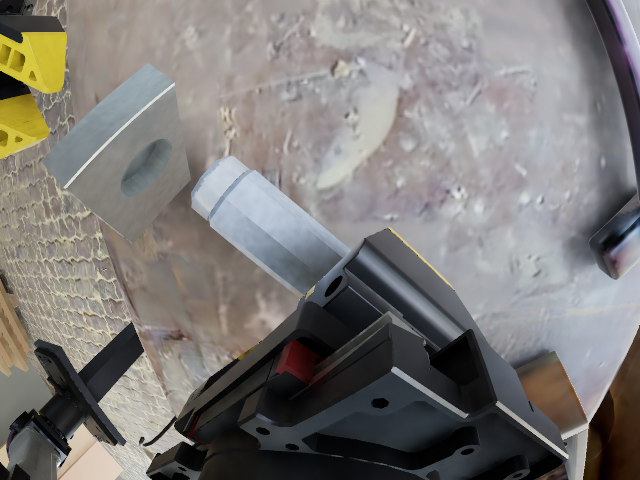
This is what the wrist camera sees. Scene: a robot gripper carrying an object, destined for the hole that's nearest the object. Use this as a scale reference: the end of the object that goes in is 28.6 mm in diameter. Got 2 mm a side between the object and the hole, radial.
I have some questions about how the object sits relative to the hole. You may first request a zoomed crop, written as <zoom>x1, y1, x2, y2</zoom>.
<zoom>50, 10, 360, 320</zoom>
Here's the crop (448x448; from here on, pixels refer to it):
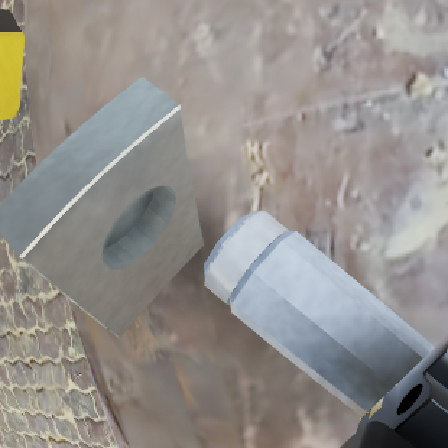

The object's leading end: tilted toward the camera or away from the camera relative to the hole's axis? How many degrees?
toward, 4 deg
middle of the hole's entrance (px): [140, 228]
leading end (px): [228, 242]
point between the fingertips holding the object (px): [432, 404]
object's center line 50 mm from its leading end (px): [355, 347]
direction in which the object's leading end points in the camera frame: [-0.76, -0.63, -0.17]
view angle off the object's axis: 77 deg
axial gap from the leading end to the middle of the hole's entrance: 27.0 mm
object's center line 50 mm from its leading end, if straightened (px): [356, 347]
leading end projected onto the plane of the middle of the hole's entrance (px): [168, 192]
